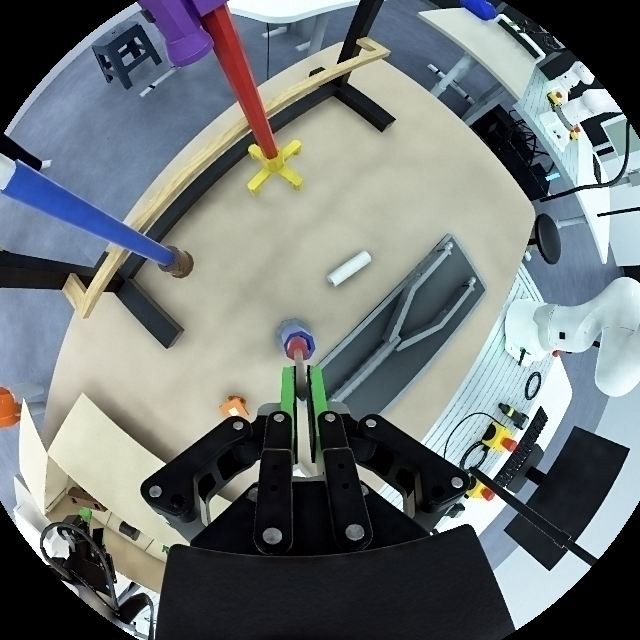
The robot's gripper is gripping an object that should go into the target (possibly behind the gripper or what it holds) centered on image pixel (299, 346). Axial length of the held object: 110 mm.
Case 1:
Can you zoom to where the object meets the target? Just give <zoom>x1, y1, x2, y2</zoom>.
<zoom>260, 280, 360, 380</zoom>
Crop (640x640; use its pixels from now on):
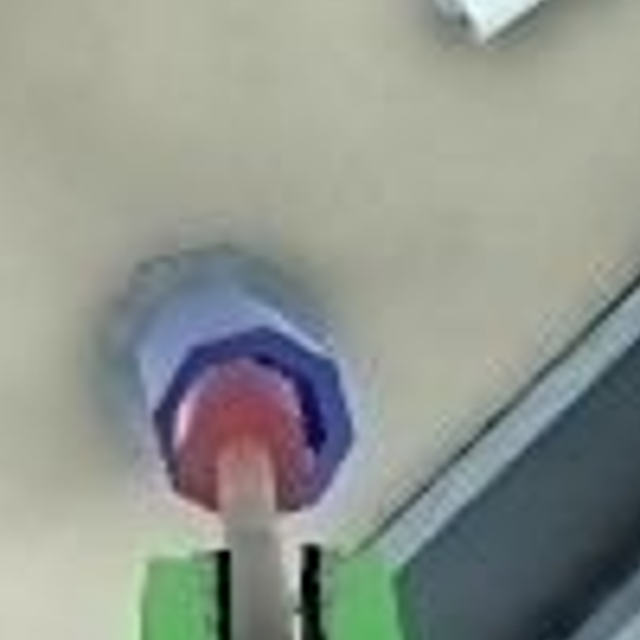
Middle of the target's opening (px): (254, 427)
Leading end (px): (240, 418)
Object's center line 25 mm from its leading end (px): (245, 469)
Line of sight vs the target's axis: 11°
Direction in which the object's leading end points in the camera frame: [-0.11, -0.18, 0.98]
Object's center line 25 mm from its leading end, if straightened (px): (257, 448)

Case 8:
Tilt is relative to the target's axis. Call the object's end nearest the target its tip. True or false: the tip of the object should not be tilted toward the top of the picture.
True

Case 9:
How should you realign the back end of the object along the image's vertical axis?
Tilt it up

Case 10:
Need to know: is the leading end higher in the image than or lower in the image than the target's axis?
Higher

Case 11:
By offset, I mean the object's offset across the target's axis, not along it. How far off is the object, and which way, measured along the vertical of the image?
2.5 mm toward the top

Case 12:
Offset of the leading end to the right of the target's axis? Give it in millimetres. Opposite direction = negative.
-2.7

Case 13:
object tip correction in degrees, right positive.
-4

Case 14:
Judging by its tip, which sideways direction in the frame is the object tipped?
Right
